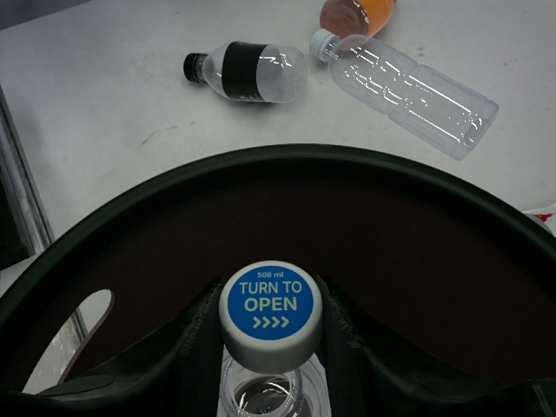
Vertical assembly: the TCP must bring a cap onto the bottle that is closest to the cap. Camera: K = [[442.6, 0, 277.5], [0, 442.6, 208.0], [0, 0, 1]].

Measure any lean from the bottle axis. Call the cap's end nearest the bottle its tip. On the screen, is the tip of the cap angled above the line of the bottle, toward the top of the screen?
No
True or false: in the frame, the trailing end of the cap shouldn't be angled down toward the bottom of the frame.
False
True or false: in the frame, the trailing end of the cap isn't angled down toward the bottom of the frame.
True
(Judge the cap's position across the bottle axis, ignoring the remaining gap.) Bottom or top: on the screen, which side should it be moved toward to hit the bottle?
bottom
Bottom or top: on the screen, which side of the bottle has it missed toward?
top
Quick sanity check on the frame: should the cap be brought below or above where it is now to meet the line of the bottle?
Below
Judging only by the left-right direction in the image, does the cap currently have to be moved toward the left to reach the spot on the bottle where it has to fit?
Yes
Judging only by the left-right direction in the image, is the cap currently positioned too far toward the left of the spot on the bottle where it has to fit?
No
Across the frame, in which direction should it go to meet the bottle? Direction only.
left
